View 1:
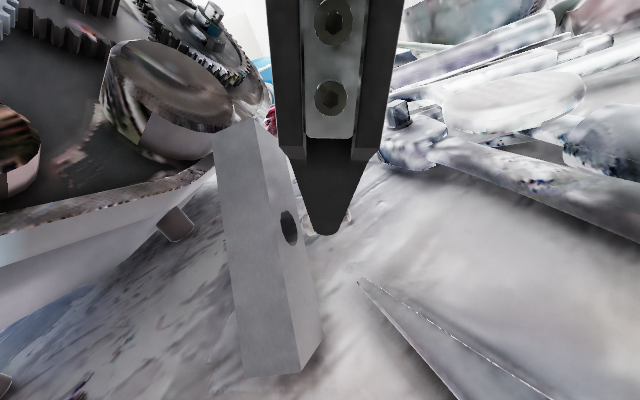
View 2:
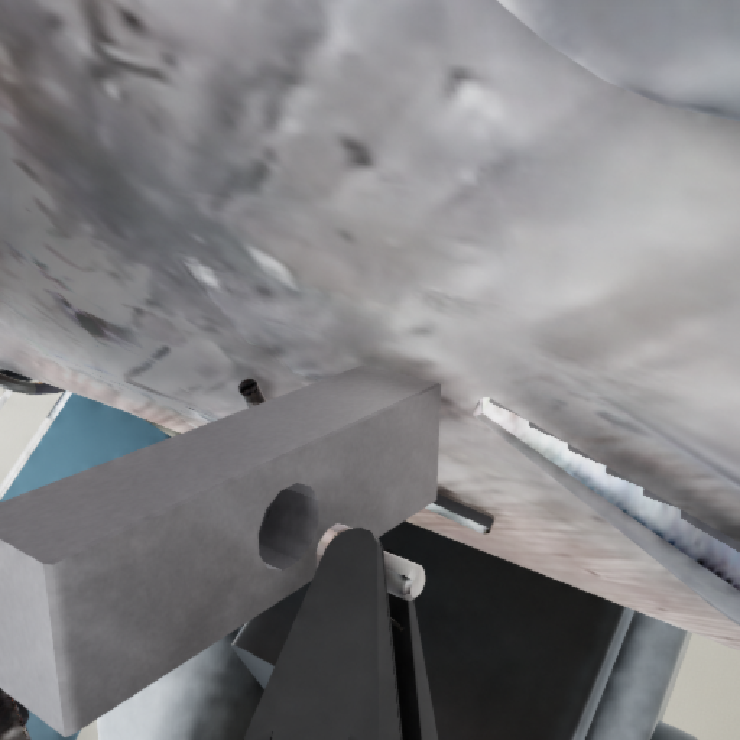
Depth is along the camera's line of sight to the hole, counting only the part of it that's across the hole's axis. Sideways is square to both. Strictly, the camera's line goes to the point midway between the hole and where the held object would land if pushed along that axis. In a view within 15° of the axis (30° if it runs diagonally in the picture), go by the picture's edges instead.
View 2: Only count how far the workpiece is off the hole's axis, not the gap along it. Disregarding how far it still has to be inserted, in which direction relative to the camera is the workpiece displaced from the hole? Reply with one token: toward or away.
away
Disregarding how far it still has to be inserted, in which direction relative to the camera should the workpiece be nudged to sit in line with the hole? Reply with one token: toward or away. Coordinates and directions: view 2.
toward
